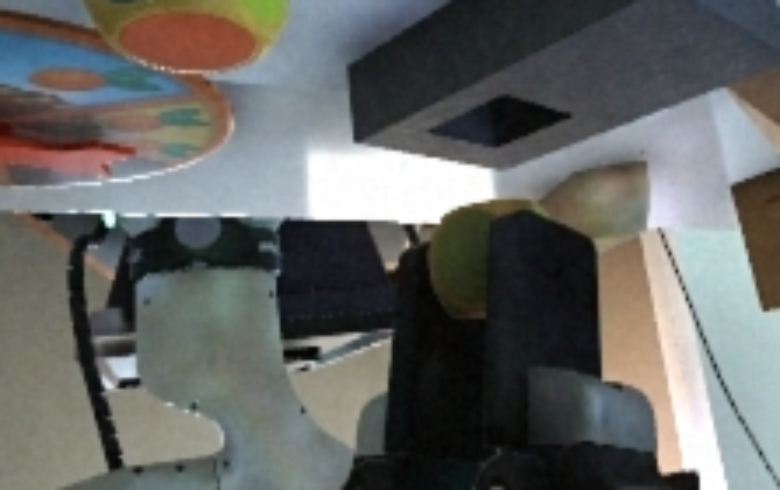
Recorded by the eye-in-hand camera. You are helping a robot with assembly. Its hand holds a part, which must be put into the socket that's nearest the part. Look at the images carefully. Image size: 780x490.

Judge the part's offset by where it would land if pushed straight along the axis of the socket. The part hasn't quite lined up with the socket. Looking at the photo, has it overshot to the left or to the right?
It has overshot to the left.
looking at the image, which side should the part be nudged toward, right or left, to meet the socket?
right
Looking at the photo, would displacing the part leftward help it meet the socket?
No
